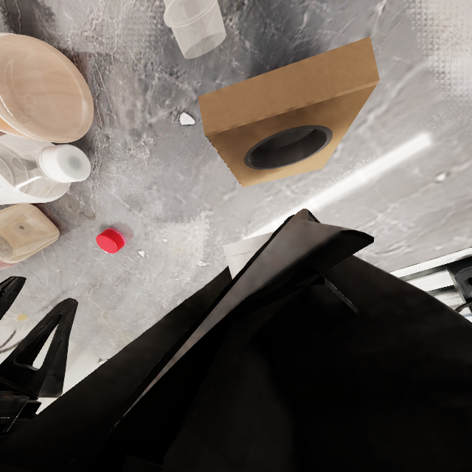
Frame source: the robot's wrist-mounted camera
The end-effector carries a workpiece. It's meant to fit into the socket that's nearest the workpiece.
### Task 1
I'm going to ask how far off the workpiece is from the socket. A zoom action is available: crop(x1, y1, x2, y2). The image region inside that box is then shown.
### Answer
crop(110, 60, 380, 330)
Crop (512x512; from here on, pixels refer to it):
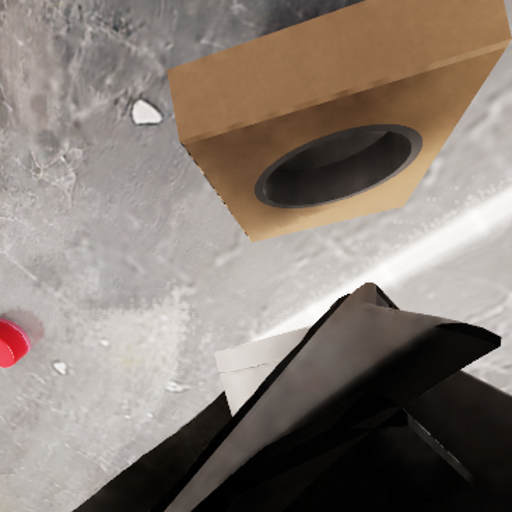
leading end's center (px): (284, 334)
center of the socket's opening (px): (334, 174)
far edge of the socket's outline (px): (333, 200)
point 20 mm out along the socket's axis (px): (350, 257)
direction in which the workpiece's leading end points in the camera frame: [-0.26, -0.96, 0.05]
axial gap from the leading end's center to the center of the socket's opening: 34.9 mm
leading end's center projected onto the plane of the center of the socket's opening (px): (255, 175)
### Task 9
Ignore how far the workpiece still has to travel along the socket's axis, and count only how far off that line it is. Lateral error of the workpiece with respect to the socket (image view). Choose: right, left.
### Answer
Left
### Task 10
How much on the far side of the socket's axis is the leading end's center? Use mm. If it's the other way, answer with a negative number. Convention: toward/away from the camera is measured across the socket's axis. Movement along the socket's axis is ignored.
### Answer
-10.8
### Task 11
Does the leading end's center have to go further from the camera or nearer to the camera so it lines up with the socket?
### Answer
further
